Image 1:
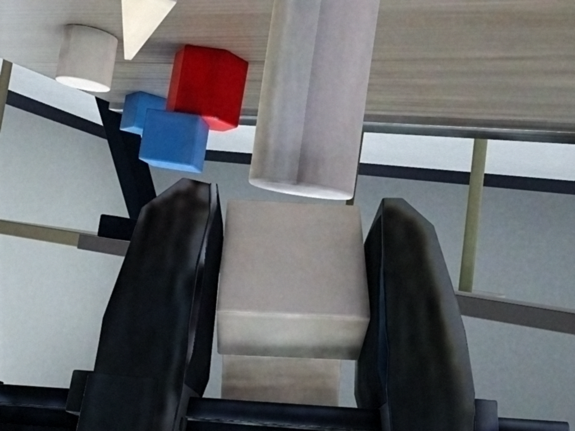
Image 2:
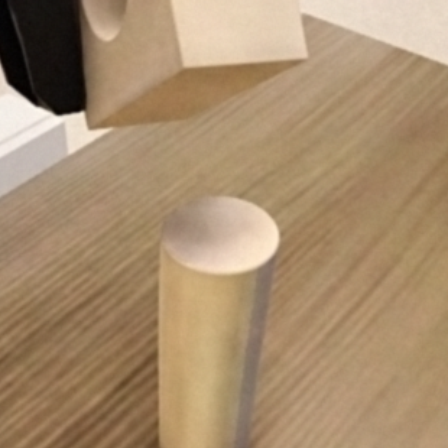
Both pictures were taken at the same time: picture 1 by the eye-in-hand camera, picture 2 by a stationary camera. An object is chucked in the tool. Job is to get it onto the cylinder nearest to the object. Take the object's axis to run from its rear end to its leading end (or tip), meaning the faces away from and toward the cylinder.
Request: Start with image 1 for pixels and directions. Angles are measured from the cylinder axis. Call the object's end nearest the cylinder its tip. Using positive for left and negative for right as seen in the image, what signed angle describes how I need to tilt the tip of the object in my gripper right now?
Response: -6.4°
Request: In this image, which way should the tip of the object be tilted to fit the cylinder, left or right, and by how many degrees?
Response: Right, 6.4 degrees
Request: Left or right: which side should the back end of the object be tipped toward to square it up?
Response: Left
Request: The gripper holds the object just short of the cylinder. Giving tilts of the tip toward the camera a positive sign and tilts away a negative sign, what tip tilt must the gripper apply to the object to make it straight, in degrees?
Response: +40.0°
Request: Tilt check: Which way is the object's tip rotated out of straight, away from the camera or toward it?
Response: The tip is rotated 40.0° away from the camera.
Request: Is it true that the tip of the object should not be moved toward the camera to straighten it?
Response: No
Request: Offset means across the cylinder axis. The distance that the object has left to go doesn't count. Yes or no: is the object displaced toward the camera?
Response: Yes
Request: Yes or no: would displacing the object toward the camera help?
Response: No
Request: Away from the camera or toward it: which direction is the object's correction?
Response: Away from the camera.
